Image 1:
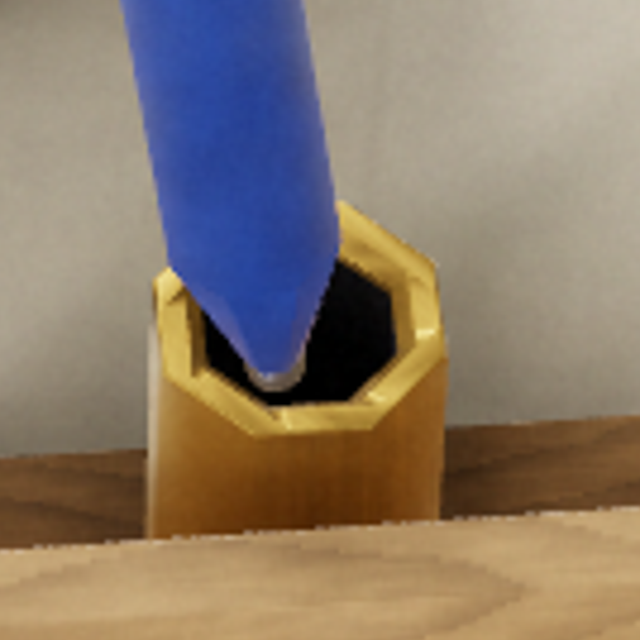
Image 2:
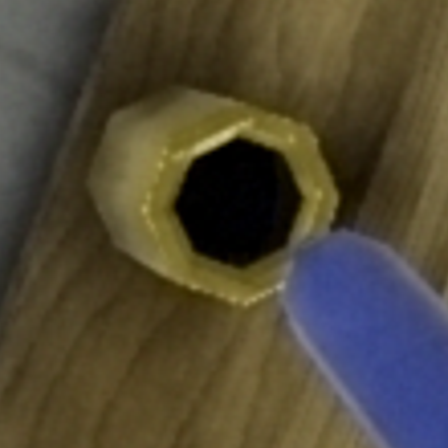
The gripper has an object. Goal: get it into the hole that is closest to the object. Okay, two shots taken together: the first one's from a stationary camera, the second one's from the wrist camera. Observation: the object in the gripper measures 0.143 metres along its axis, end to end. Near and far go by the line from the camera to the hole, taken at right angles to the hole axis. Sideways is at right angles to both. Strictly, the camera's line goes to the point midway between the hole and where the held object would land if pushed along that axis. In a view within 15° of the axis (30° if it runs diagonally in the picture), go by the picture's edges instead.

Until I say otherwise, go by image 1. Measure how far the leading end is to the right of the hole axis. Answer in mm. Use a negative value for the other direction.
-1

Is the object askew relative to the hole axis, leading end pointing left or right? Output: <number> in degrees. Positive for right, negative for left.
7

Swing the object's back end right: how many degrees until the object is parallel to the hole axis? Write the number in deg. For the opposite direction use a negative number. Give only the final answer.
7

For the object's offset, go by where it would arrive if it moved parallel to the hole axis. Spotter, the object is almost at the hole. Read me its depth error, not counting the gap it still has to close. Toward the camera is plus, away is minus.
+7 mm

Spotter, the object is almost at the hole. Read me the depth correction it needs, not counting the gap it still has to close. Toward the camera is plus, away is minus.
-7 mm
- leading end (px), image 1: [278, 379]
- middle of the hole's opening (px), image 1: [300, 317]
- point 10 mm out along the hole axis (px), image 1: [303, 216]
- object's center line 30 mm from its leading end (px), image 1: [224, 66]
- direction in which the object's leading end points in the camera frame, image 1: [0.12, 0.61, 0.78]
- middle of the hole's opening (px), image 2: [242, 203]
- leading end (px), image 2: [308, 251]
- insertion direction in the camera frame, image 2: [-0.32, -0.02, 0.95]
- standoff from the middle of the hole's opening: 3 mm
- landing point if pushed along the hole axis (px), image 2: [300, 247]
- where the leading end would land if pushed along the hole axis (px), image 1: [277, 409]
